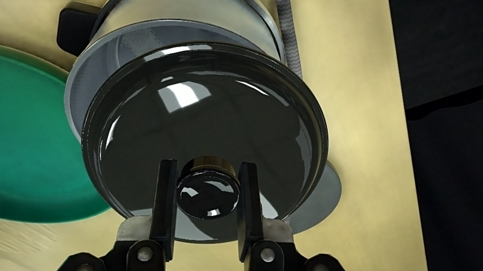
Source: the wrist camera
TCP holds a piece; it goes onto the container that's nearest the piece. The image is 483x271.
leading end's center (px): (208, 158)
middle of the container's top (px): (183, 125)
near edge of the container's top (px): (187, 19)
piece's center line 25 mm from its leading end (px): (207, 191)
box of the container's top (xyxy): [63, 19, 294, 192]
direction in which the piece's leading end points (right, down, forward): [-0.07, -0.54, 0.84]
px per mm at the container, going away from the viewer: 1.3
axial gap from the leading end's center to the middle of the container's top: 24 mm

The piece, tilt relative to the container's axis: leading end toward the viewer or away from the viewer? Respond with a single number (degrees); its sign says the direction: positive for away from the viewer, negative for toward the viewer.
12

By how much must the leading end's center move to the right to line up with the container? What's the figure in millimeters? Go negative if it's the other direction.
-14

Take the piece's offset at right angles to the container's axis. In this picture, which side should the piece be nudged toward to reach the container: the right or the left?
It should be nudged toward the left.
